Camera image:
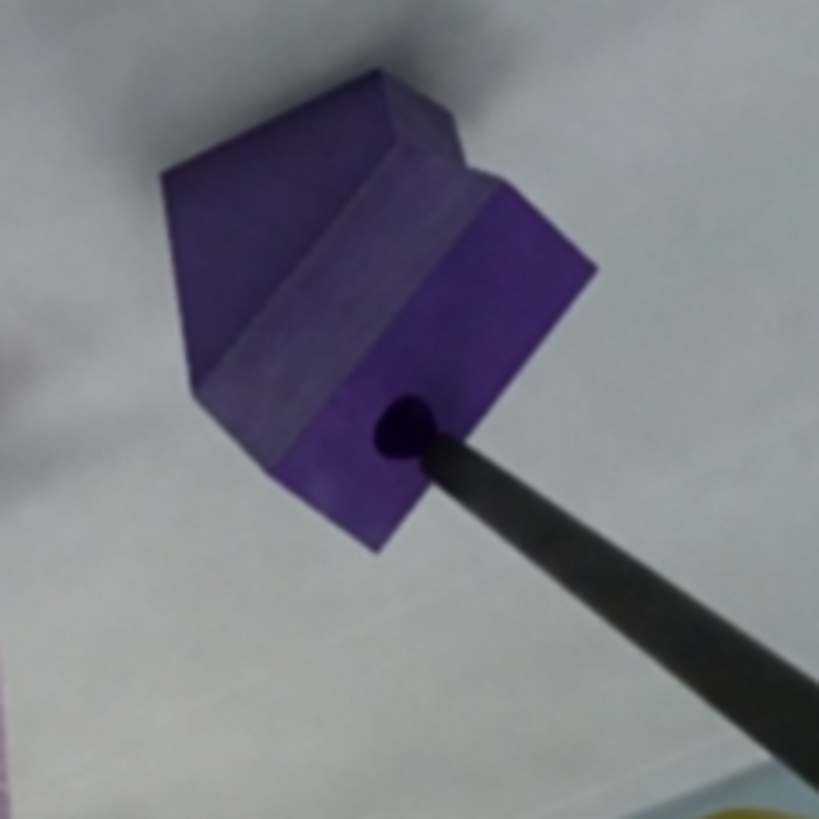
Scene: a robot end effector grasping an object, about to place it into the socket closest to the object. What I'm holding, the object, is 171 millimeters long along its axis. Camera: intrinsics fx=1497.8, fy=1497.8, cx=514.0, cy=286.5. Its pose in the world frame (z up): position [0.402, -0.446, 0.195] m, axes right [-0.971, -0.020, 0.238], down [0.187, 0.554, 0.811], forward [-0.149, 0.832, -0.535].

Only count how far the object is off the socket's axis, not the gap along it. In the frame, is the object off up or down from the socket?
down
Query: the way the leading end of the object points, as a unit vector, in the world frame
[0.18, 0.71, -0.68]
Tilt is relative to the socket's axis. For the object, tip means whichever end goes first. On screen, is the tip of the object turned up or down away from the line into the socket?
down
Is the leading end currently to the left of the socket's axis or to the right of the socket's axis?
Right
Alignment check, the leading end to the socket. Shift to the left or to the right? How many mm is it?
Left, 3.5 mm
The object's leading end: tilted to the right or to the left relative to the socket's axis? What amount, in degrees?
Right, 5.8°
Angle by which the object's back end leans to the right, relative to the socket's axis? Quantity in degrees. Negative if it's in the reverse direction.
-5.8
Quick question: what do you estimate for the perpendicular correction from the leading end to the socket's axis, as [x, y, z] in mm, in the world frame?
[2.9, -3.4, -1.8]
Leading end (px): (442, 457)
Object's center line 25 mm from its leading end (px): (504, 503)
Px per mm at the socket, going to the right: 6.6
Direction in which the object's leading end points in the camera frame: [-0.36, -0.12, 0.93]
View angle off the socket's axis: 29.1°
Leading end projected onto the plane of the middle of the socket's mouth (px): (429, 447)
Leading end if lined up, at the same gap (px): (419, 439)
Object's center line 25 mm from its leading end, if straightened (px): (523, 518)
